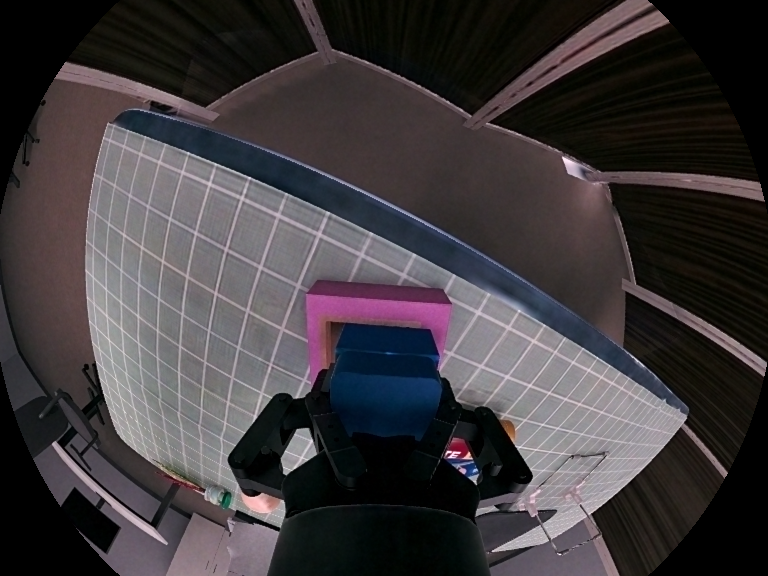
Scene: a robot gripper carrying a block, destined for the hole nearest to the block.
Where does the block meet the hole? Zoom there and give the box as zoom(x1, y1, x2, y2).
zoom(210, 230, 460, 480)
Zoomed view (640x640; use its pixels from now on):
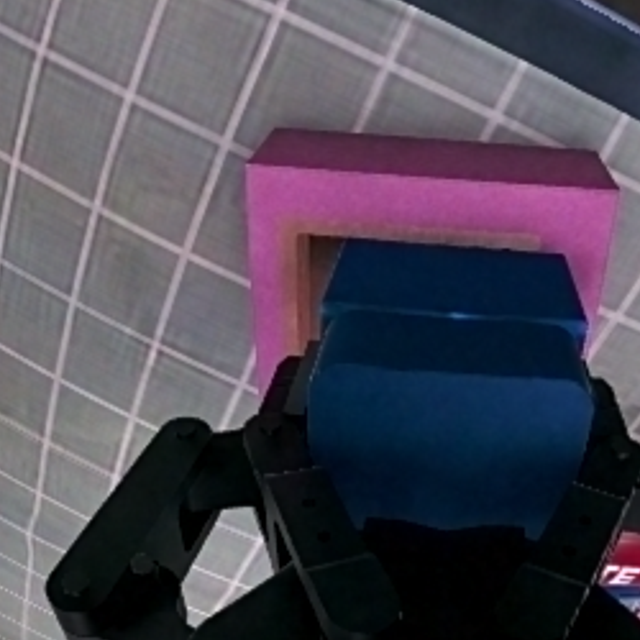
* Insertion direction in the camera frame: [0.00, -0.32, 0.95]
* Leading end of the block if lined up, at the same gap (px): (401, 348)
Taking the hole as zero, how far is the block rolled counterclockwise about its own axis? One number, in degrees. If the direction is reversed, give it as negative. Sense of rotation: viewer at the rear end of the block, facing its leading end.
-0.4
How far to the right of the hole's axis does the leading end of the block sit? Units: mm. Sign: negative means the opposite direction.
13.4
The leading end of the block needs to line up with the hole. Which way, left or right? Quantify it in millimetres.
Left, 13.4 mm
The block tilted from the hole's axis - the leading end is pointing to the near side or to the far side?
Far side
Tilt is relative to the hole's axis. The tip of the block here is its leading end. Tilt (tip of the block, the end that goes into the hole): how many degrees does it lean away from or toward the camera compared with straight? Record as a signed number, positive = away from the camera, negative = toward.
2.8°
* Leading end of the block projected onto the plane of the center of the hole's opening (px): (446, 327)
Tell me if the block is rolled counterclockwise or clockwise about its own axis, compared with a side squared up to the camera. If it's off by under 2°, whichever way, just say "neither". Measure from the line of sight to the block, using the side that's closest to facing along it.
Clockwise
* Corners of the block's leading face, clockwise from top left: (344, 235), (566, 253), (535, 426), (341, 412)
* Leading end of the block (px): (446, 340)
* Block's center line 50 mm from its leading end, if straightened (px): (446, 456)
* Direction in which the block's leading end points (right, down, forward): [0.01, -0.27, 0.96]
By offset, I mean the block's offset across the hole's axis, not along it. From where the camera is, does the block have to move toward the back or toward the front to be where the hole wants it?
back
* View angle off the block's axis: 31.8°
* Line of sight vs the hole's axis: 34.5°
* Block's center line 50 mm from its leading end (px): (444, 449)
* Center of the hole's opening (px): (402, 336)
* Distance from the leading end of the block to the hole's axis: 14.0 mm
